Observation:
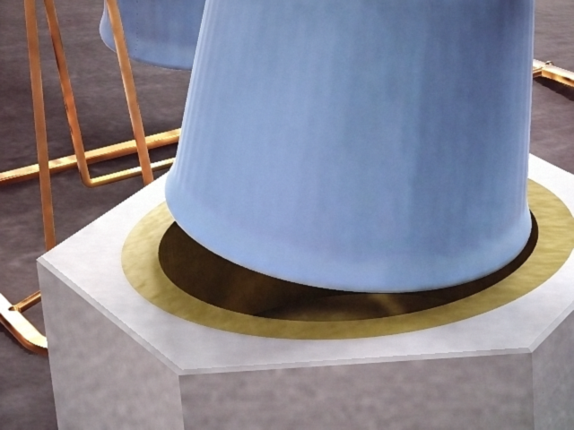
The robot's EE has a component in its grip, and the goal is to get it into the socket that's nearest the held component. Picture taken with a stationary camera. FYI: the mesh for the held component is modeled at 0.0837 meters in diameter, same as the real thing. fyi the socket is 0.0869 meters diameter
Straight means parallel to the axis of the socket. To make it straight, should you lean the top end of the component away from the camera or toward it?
away
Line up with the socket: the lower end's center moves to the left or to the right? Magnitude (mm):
left, 0.5 mm
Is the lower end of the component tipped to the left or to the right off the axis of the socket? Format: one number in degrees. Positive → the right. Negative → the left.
-10
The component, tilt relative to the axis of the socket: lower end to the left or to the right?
left
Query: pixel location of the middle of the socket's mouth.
[347, 236]
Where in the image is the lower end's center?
[347, 205]
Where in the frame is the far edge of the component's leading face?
[344, 130]
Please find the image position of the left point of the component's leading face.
[164, 190]
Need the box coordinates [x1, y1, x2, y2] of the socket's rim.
[158, 164, 537, 321]
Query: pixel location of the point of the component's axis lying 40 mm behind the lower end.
[366, 42]
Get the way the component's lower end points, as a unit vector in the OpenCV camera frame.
[-0.09, 0.89, 0.44]
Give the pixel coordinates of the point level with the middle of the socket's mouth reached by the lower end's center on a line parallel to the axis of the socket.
[349, 236]
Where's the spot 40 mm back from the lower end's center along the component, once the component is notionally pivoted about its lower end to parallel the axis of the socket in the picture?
[336, 39]
